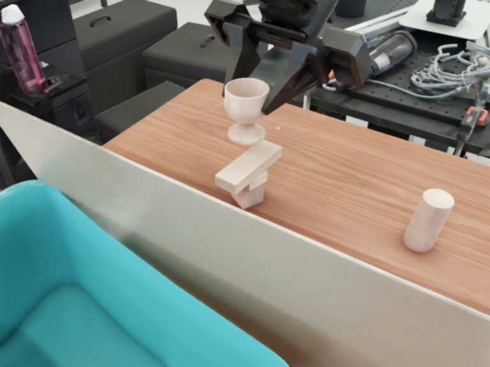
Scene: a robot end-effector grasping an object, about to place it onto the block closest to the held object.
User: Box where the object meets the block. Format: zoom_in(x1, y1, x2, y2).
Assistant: zoom_in(180, 70, 330, 220)
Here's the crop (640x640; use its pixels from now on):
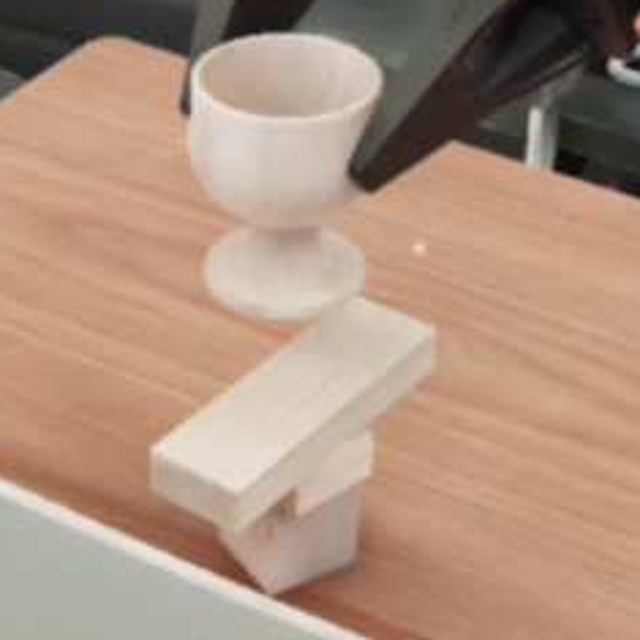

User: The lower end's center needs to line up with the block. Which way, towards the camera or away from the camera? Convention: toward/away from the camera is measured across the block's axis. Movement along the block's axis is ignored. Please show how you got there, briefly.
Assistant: Lower end at (284, 276), block at (298, 385)
Gap along the axis ≈ 31.7 mm
Pushed straight on, it lands at (283, 374)
Its miss has a component of 10.5 px away from the camera
Scale that way ≈ 2.24 px/mm
Offset = 10.5 / 2.24 = 4.7 mm
Answer: towards

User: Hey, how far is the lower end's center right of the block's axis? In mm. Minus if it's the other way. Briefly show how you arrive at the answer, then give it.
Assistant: Lower end at (284, 276), block at (298, 385)
Gap along the axis ≈ 31.7 mm
Pushed straight on, it lands at (283, 374)
Its miss has a component of 14.7 px left
Scale that way ≈ 3.73 px/mm
Offset = 14.7 / 3.73 = 3.9 mm
Answer: -3.9

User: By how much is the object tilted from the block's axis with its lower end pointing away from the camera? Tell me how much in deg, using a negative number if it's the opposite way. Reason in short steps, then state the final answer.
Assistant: If it were straight, the object would be seen about 56° from end-on
It's seen about 57° from end-on
Its top leans 57 - 56 = 1° away from the camera, so its lower end points towards the camera
Answer: -1

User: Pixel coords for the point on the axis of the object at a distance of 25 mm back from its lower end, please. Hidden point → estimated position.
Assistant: (286, 192)

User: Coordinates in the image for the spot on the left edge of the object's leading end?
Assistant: (205, 275)

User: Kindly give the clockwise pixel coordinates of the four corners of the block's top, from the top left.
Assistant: (146, 447), (352, 291), (438, 328), (237, 492)

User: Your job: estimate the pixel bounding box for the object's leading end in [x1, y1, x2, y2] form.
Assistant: [205, 234, 363, 320]

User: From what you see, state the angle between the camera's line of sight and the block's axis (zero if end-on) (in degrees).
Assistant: 53°

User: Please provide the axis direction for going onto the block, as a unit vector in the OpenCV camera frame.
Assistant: [-0.01, 0.77, 0.64]

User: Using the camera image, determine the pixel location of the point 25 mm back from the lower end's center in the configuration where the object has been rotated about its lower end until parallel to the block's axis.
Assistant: (285, 193)
